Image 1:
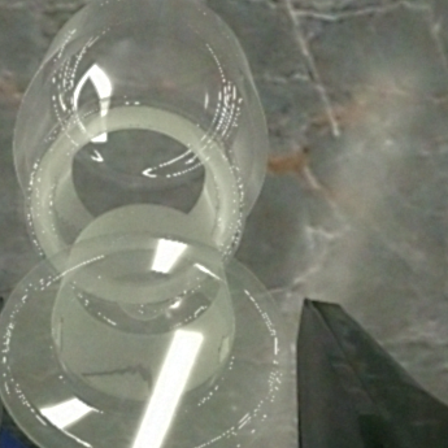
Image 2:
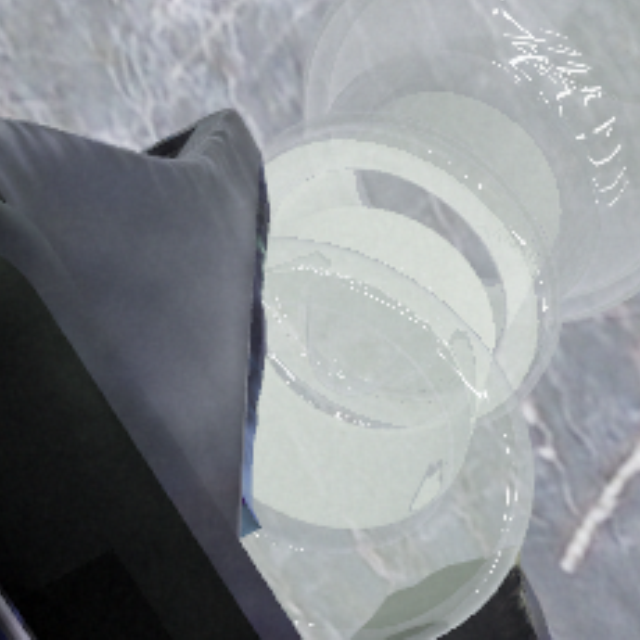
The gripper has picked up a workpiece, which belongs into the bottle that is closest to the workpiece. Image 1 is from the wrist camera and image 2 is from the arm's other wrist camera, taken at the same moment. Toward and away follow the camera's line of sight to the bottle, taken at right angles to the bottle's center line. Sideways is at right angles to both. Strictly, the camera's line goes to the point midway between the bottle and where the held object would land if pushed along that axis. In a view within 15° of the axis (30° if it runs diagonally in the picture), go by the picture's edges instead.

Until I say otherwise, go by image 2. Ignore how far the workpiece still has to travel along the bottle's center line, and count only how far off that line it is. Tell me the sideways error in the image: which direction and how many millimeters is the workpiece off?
Right, 1 mm

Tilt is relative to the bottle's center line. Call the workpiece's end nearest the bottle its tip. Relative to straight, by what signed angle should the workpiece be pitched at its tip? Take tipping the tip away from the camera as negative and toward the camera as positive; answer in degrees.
+9°

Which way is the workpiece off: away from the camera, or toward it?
toward

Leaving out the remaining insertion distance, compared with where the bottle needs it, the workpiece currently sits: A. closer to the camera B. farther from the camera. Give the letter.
A

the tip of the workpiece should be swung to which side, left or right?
right
